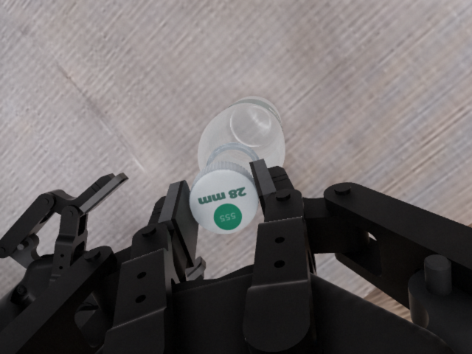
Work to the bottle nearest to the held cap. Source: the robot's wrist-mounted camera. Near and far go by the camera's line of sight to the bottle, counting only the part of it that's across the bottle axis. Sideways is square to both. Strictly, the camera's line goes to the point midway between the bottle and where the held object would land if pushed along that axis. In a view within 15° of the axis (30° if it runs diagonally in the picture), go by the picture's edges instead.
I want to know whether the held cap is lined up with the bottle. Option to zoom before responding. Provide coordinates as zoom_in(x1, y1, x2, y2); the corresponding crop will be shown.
zoom_in(180, 120, 290, 230)
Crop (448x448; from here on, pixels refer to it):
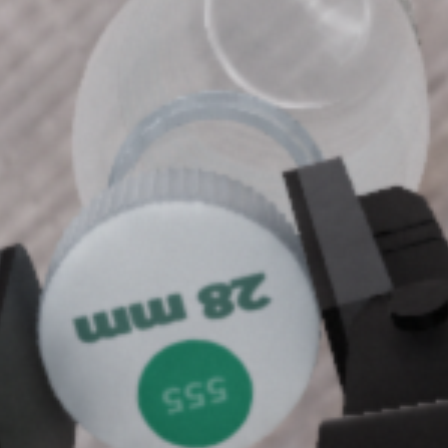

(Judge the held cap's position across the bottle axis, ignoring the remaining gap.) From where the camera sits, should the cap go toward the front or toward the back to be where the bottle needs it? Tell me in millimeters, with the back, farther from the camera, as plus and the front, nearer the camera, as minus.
-1.8 mm

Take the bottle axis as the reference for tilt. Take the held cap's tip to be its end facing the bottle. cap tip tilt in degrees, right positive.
-6

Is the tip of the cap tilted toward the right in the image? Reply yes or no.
no
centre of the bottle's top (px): (206, 237)
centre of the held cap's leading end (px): (181, 297)
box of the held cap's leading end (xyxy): [46, 166, 314, 423]
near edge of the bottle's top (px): (249, 147)
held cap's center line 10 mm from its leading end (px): (179, 324)
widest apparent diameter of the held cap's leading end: 269 px
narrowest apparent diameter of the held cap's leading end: 256 px
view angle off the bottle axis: 16°
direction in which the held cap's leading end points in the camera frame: [-0.01, -0.24, 0.97]
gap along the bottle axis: 20.7 mm
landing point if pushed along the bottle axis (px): (203, 251)
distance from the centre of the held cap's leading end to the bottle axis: 1.9 mm
